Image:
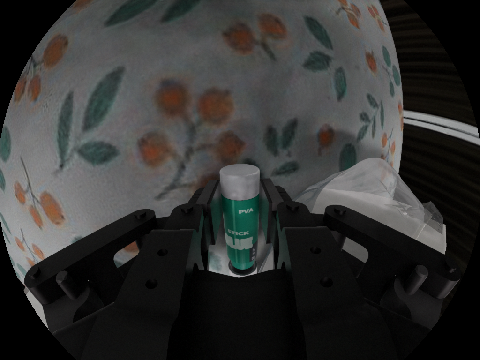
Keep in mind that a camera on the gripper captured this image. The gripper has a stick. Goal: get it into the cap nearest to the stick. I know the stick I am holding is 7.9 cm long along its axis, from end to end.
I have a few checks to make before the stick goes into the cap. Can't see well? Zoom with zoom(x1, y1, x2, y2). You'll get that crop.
zoom(170, 180, 280, 290)
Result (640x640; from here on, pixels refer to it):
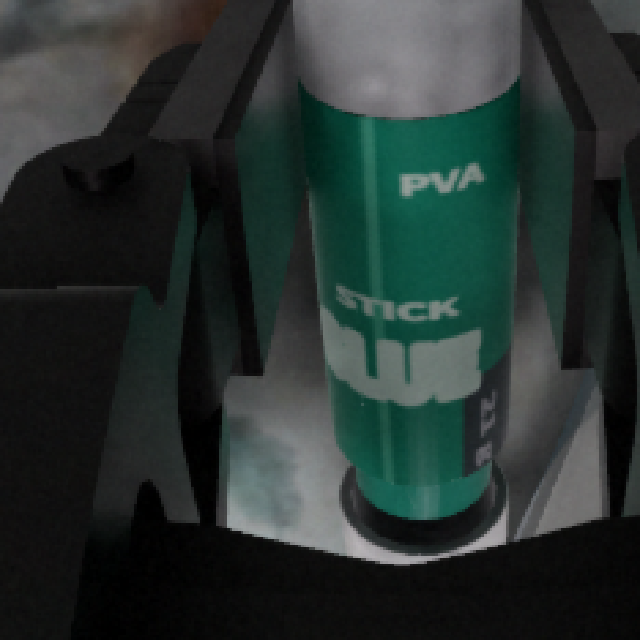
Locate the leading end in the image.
(422, 469)
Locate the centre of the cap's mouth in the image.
(423, 490)
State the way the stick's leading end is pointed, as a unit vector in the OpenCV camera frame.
[0.03, 0.93, 0.37]
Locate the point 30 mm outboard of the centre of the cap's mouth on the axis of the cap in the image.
(416, 338)
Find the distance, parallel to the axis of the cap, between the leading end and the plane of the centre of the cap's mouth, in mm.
3 mm
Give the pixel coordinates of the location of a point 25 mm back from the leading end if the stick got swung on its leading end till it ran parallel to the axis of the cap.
(417, 342)
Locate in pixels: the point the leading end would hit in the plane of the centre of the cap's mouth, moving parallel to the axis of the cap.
(423, 480)
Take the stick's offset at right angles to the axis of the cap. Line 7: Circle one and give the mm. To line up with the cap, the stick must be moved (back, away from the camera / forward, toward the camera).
Forward, toward the camera, 2 mm
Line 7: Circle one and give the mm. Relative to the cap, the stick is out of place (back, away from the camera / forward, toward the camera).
Back, away from the camera, 2 mm
